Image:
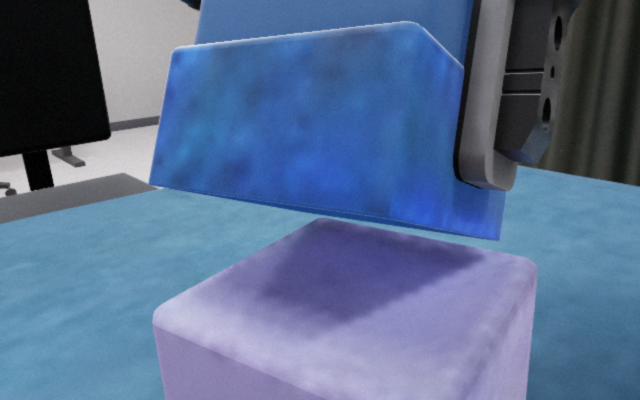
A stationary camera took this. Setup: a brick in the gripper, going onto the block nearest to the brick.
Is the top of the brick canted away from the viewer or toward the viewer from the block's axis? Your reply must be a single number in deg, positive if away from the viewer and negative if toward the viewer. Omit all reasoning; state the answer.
21
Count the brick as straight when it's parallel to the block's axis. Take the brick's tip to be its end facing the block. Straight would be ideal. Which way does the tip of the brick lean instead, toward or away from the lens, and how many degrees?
Toward the lens, 21°
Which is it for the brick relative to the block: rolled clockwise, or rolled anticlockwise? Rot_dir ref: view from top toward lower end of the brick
clockwise
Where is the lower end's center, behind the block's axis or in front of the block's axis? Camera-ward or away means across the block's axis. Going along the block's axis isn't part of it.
behind
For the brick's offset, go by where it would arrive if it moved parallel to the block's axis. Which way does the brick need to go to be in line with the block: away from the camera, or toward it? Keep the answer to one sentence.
It needs to go toward the camera.
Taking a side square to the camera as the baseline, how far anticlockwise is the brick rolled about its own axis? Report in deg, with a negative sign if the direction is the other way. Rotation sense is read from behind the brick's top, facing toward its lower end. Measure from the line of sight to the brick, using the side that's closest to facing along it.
-34
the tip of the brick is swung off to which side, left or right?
left
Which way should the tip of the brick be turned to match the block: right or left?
Right
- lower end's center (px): (333, 214)
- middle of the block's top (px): (355, 279)
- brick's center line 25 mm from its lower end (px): (349, 113)
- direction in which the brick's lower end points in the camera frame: [-0.16, 0.99, -0.04]
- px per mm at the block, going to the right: 4.1
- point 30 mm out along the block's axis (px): (352, 159)
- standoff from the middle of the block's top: 15.3 mm
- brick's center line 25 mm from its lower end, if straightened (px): (329, 111)
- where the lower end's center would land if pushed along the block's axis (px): (335, 272)
